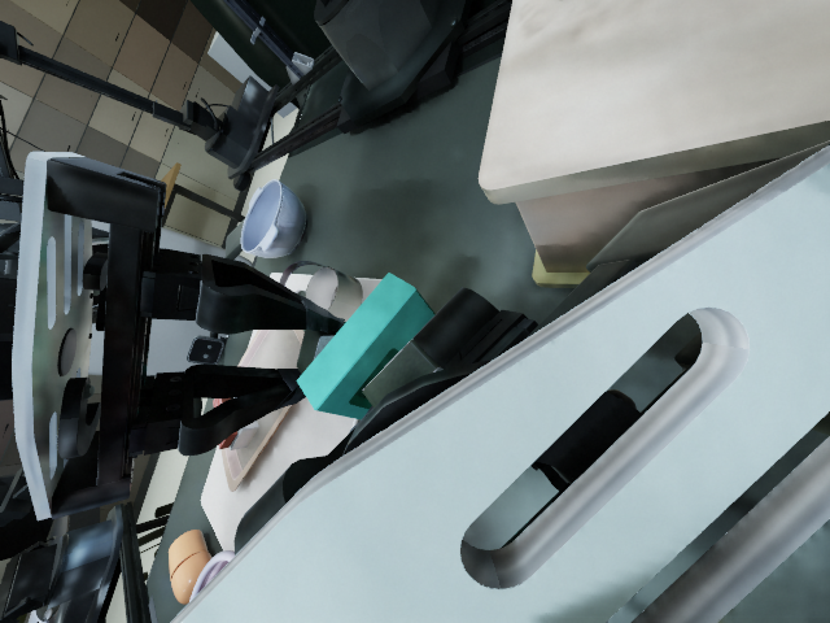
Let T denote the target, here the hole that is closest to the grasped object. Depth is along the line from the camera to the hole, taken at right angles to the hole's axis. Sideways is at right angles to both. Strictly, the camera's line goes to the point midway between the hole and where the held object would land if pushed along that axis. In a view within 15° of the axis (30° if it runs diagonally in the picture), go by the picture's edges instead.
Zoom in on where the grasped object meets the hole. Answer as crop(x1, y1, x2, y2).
crop(270, 250, 520, 500)
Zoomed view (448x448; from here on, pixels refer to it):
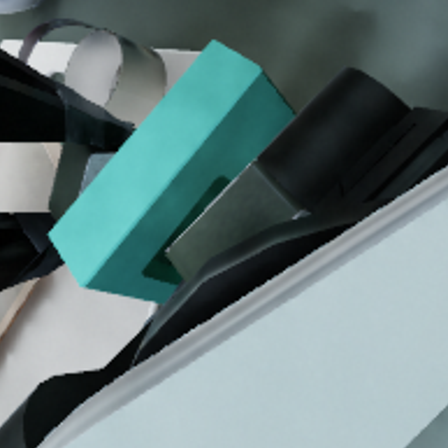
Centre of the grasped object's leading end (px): (230, 209)
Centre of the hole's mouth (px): (212, 238)
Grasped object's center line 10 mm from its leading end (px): (250, 232)
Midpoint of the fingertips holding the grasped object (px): (259, 236)
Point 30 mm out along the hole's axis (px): (269, 298)
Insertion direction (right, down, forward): [-0.66, -0.44, 0.61]
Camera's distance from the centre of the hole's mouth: 16.4 cm
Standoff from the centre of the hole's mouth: 8.3 mm
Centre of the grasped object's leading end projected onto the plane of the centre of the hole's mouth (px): (214, 194)
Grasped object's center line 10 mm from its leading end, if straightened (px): (250, 228)
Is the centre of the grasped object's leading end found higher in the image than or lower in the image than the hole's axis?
Higher
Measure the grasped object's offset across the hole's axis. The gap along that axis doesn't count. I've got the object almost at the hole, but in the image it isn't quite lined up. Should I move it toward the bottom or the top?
bottom
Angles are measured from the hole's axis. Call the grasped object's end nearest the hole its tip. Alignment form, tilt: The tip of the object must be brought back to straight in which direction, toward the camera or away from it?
The tip must be brought back 14° away from the camera.
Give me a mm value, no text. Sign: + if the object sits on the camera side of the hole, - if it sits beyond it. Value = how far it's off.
17.3
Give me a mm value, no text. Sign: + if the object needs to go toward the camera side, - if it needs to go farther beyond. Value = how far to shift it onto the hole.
-17.3
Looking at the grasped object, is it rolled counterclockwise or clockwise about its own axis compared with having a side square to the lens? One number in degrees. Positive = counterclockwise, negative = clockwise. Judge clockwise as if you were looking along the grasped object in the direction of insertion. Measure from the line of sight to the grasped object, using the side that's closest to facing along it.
+12
